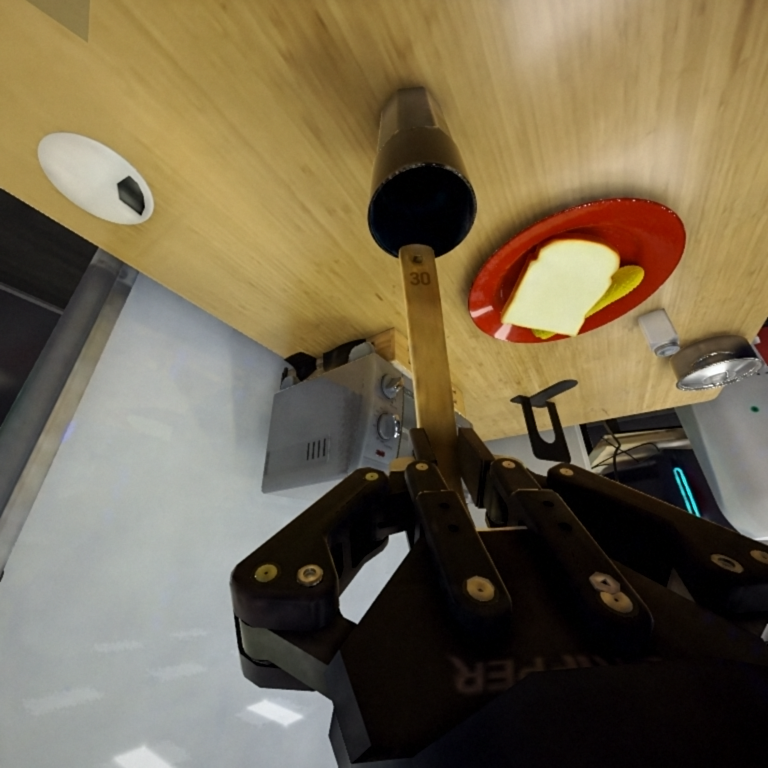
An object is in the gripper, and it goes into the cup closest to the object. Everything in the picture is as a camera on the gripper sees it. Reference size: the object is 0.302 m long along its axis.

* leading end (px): [414, 248]
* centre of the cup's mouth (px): [421, 219]
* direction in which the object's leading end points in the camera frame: [-0.04, -0.89, 0.46]
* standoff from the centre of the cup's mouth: 16.6 mm
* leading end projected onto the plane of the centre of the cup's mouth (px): [413, 232]
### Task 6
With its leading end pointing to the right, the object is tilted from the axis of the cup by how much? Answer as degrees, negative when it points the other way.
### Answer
-1
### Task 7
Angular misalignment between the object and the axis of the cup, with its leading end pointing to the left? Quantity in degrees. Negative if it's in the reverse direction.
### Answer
1
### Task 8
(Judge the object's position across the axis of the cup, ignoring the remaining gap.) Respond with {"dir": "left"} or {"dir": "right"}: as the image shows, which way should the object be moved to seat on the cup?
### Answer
{"dir": "right"}
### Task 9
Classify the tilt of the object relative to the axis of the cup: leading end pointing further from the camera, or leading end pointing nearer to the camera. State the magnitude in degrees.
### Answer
0 deg
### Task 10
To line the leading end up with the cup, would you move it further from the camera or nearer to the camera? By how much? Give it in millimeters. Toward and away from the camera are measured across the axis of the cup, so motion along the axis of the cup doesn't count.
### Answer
nearer, 9.6 mm
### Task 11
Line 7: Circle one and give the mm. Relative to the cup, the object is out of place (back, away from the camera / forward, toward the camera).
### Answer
Back, away from the camera, 9.6 mm
